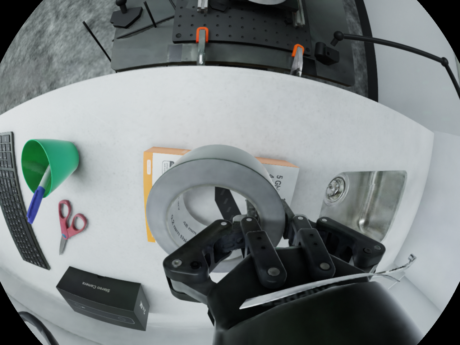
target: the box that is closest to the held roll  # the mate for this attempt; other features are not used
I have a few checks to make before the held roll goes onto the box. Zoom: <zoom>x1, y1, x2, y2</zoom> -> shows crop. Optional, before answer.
<zoom>60, 50, 330, 320</zoom>
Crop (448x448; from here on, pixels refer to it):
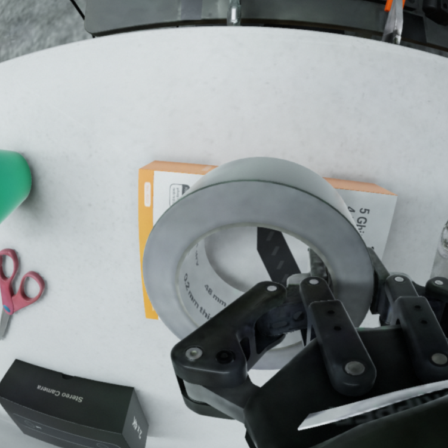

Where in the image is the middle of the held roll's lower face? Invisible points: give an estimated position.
(262, 248)

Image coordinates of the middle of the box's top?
(266, 263)

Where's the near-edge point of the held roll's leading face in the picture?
(242, 158)

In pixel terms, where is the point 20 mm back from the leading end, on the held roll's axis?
(259, 265)

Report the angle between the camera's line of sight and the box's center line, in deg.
29°

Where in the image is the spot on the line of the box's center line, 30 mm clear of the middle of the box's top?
(271, 284)

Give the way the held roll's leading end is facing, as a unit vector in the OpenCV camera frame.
[0.03, -0.34, 0.94]

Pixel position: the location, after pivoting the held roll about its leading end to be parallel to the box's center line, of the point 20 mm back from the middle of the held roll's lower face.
(266, 263)

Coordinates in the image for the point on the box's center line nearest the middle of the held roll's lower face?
(270, 281)

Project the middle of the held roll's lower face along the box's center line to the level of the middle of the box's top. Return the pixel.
(259, 233)

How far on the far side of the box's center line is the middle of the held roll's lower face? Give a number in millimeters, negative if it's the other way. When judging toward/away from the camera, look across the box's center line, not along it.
-25

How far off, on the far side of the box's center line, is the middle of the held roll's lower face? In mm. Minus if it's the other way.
-25

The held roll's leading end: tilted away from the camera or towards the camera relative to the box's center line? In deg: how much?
Towards, 2°

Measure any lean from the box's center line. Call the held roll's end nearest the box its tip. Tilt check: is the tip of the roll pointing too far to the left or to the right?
right

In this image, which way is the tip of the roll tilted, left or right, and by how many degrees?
Right, 11 degrees

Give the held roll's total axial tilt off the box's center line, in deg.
11°
